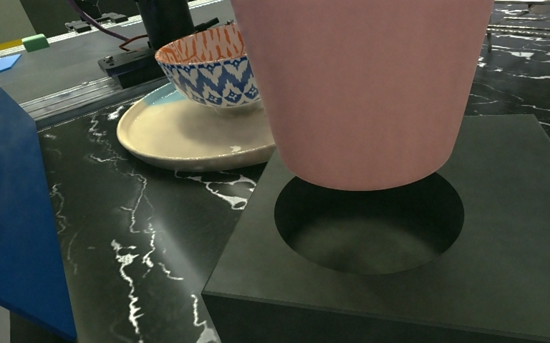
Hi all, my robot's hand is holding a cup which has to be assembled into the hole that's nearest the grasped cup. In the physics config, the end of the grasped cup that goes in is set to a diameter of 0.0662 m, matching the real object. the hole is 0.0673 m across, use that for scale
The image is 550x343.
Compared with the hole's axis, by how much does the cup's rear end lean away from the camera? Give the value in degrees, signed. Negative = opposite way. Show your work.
Bottom at [361, 142]
30 mm back along its center line: [358, 60]
If it were straight, that would be at [358, 60]
The difference has a component of 0.1 px away from the camera
At about 1.0 px/mm, that's 0.1 / 1.0 = 0.1 mm
Its rear end leans asin(0.1 / 30) = 0° that way
Answer: 0
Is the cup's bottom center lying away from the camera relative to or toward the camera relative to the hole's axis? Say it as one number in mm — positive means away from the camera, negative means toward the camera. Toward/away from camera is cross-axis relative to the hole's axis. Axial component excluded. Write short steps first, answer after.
Bottom at [361, 142], hole at [363, 202]
Gap along the axis ≈ 20.3 mm
Pushed straight in, it lands at [362, 186]
Its miss has a component of 15.7 px away from the camera
Scale that way ≈ 1.61 px/mm
Offset = 15.7 / 1.61 = 9.8 mm
Answer: 9.8
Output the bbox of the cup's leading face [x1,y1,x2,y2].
[279, 107, 453, 192]
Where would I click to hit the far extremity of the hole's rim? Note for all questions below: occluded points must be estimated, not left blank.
[361, 154]
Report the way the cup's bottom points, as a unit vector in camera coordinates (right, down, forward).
[0.16, 0.82, 0.54]
